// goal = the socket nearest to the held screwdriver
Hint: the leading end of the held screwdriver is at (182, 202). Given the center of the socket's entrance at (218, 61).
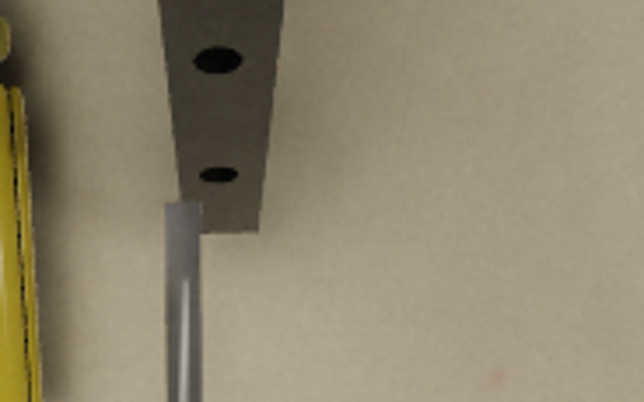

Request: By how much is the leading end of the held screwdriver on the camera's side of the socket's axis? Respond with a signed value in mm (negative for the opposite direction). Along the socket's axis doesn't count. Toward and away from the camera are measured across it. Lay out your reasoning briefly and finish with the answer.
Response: Leading end at (182, 202), socket at (218, 61)
Gap along the axis ≈ 17.3 mm
Pushed straight in, it lands at (181, 82)
Its miss has a component of 20.3 px farther from the camera
Scale that way ≈ 4.0 px/mm
Offset = 20.3 / 4.0 = 5.1 mm
Answer: -5.1

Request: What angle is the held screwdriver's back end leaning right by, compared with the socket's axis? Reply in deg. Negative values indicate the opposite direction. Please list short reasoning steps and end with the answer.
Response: Leading end at (182, 202)
20 mm back along its center line: (184, 344)
If it were straight, that would be at (184, 344)
The difference has a component of 0.7 px left
At about 7.22 px/mm, that's 0.7 / 7.22 = 0.1 mm
Its back end leans asin(0.1 / 20) = 0° that way
Answer: 0

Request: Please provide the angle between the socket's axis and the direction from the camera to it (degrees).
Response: 60 deg

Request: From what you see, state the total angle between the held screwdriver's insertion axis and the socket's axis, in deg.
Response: 1 deg
